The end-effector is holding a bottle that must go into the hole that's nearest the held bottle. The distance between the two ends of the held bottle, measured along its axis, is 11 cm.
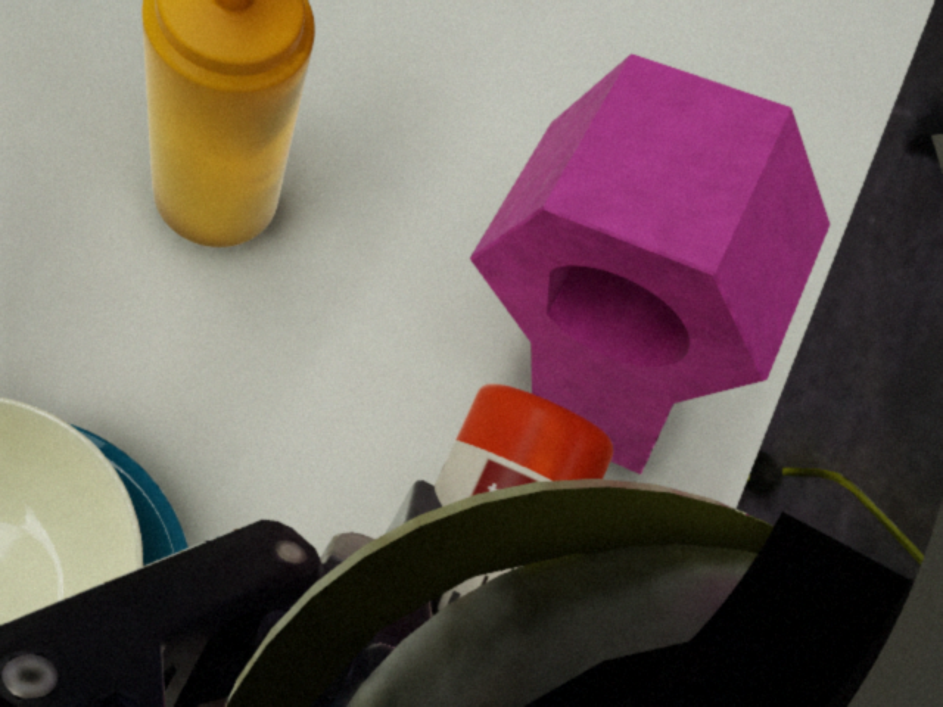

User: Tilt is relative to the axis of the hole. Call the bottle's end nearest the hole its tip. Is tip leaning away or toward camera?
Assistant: toward
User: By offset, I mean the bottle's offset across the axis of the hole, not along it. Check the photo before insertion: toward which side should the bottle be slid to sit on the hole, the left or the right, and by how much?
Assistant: The right, 3 mm
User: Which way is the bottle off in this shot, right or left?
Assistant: It's off to the left.
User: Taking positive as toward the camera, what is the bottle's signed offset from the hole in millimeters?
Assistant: +3 mm
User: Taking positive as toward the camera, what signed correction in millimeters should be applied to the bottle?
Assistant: -3 mm
